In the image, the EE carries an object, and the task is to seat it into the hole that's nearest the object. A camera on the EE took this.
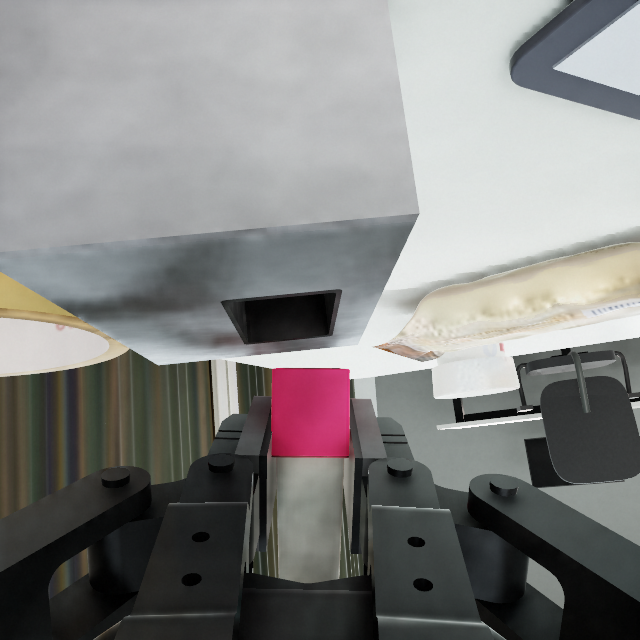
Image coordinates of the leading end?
(312, 368)

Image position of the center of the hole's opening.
(285, 321)

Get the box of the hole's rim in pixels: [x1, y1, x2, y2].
[227, 292, 336, 342]

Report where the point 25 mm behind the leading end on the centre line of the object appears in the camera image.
(311, 468)

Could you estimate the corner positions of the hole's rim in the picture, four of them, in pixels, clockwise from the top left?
(227, 303), (336, 292), (328, 334), (248, 342)

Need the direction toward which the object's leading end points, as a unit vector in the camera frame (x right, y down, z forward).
[0.01, -1.00, 0.08]

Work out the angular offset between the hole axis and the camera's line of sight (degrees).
77

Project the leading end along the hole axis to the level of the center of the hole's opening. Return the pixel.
(309, 341)

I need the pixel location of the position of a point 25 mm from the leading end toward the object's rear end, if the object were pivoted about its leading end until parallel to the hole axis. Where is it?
(322, 469)

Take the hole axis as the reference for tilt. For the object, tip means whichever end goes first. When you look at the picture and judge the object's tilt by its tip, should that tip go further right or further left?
The tip should go further left.

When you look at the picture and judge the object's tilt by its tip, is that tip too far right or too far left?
The tip is too far right.

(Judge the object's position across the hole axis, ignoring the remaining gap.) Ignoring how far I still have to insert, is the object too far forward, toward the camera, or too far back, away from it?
It's too far back.

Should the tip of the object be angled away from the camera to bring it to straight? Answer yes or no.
yes

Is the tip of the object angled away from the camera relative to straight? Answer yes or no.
no
